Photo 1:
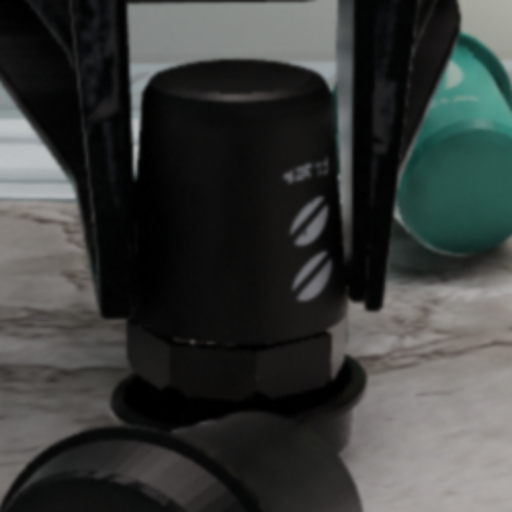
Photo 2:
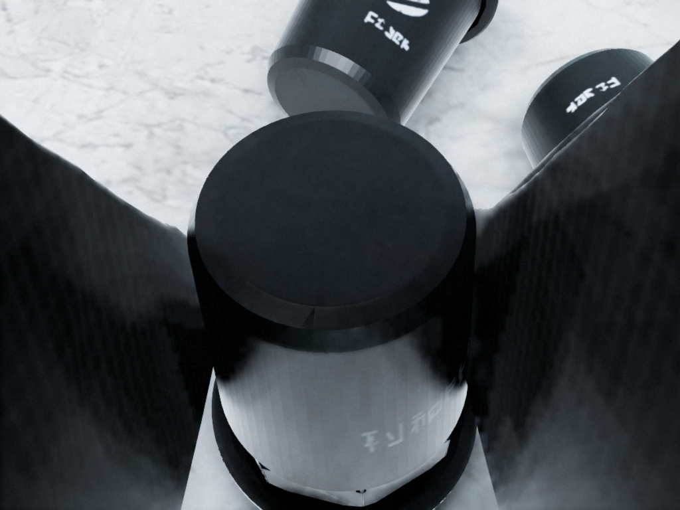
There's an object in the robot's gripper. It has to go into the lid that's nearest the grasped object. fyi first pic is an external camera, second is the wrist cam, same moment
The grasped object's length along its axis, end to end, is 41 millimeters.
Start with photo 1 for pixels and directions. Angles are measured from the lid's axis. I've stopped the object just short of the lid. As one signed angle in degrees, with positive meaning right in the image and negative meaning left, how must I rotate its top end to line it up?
-5°

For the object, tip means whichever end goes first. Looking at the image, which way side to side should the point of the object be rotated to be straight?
Right

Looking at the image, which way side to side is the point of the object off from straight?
Left
